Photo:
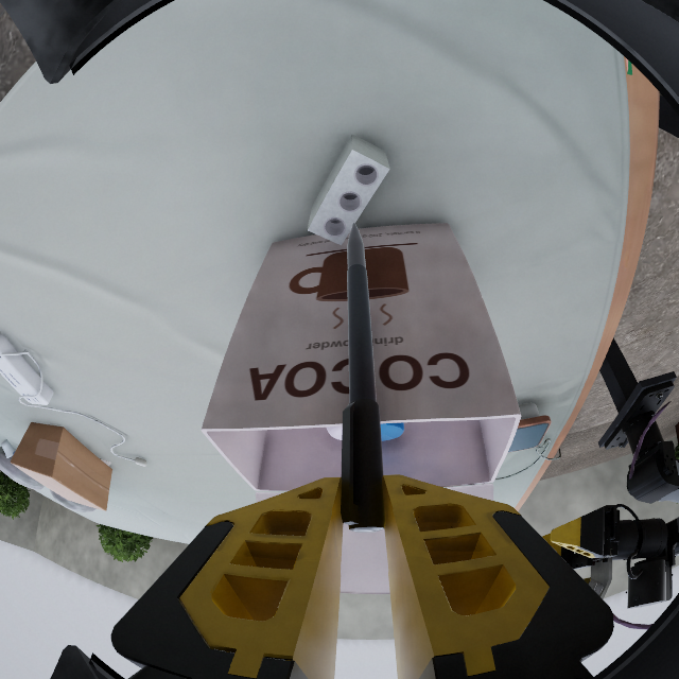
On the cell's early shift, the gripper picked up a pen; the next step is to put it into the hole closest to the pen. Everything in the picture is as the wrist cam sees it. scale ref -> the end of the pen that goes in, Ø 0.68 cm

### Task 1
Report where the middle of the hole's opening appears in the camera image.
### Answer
(349, 201)

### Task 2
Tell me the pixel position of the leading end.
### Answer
(354, 222)

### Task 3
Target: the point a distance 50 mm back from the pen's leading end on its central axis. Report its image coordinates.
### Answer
(357, 283)

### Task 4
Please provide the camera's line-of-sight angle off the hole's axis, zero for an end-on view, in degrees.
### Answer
24.1°

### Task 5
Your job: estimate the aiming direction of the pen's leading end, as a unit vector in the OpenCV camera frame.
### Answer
[0.01, -0.77, 0.64]

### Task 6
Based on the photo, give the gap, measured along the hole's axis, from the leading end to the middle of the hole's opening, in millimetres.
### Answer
21.7 mm

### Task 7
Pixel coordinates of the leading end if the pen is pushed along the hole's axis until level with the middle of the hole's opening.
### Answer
(354, 206)

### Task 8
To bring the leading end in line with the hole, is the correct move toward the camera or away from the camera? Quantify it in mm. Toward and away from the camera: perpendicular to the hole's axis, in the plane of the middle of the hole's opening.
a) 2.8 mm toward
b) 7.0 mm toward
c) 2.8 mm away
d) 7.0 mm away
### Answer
a

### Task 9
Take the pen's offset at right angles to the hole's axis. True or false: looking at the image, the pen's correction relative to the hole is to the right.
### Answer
False

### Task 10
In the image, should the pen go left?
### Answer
Yes

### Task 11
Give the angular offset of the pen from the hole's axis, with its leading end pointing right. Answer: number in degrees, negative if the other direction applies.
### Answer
-1.5

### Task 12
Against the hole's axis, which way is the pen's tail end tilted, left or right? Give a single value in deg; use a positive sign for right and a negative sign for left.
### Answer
1.5

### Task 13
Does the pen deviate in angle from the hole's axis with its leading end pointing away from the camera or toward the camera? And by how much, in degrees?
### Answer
Toward, 3.6°

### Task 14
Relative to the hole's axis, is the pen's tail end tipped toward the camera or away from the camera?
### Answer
Away
